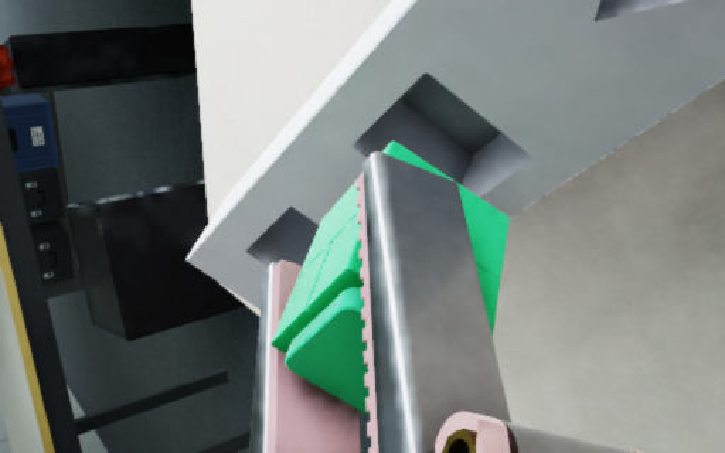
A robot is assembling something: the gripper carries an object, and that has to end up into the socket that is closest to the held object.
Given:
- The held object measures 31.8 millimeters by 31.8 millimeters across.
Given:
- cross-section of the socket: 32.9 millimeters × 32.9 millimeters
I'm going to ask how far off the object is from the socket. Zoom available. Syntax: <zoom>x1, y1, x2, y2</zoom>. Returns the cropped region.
<zoom>230, 0, 590, 360</zoom>
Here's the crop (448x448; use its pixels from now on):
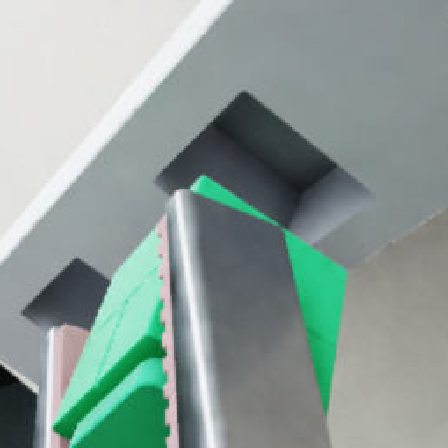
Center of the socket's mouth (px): (259, 189)
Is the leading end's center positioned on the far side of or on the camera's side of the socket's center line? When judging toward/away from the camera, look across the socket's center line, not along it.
Far side
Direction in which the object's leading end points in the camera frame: [0.23, -0.67, 0.71]
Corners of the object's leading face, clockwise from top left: (202, 173), (349, 271), (246, 358), (113, 274)
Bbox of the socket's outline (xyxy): [151, 89, 378, 273]
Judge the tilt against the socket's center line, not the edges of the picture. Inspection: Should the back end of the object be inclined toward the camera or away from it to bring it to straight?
The back end should be inclined 6° away from the camera.
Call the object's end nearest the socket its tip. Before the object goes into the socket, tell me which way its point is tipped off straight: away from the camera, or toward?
Away
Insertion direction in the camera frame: [0.33, -0.70, 0.63]
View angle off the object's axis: 43°
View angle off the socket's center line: 43°
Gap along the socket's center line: 21.4 mm
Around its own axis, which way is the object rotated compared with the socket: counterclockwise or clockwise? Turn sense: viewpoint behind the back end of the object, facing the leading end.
Counterclockwise
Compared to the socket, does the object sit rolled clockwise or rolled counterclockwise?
Counterclockwise
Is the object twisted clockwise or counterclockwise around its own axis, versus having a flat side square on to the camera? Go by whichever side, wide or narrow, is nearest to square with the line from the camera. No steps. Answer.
Clockwise
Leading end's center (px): (226, 273)
